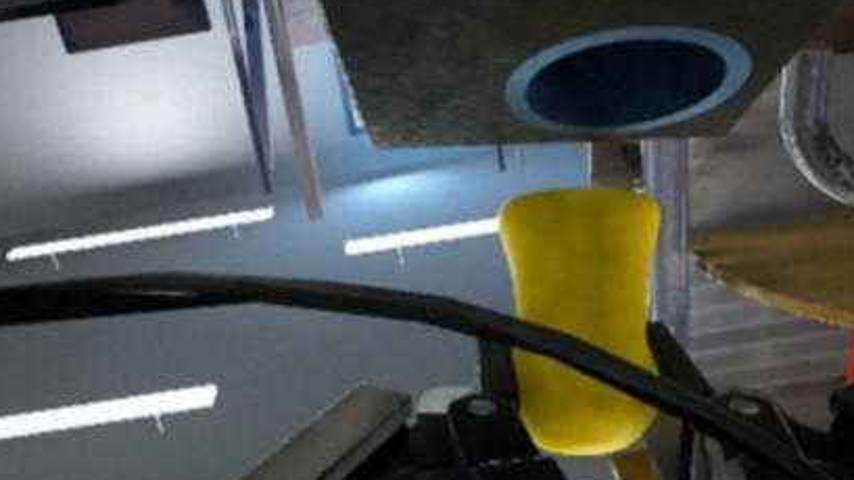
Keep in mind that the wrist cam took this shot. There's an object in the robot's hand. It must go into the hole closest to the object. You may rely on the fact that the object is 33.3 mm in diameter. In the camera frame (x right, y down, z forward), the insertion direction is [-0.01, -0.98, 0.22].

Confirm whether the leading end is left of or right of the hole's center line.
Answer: Left
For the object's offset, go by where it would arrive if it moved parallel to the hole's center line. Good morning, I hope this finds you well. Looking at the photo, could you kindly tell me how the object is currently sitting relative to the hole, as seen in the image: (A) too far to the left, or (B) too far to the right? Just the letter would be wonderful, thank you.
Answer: A
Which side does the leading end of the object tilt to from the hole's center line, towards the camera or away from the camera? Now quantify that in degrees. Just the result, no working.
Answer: Towards, 5 deg
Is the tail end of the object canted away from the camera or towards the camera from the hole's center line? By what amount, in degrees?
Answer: Away, 5 deg
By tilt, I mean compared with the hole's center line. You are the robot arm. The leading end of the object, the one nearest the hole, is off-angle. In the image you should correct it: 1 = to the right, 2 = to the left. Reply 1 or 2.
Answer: 2
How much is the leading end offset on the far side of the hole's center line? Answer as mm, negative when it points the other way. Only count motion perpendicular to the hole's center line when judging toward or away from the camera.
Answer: 29
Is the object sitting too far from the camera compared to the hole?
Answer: Yes
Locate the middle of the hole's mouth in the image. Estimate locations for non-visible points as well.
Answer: (621, 88)
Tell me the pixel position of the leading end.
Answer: (575, 203)
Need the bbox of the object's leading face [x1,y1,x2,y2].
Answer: [498, 186, 657, 217]
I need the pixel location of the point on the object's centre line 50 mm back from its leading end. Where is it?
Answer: (582, 443)
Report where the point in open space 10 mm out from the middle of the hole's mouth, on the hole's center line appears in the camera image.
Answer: (625, 142)
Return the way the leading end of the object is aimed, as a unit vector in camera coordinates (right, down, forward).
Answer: [0.00, -0.99, 0.12]
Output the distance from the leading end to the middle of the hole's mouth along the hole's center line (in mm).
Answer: 11 mm
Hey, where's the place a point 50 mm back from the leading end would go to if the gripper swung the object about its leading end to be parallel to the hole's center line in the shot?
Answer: (590, 445)
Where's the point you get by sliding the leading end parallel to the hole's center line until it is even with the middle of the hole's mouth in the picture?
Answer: (572, 152)
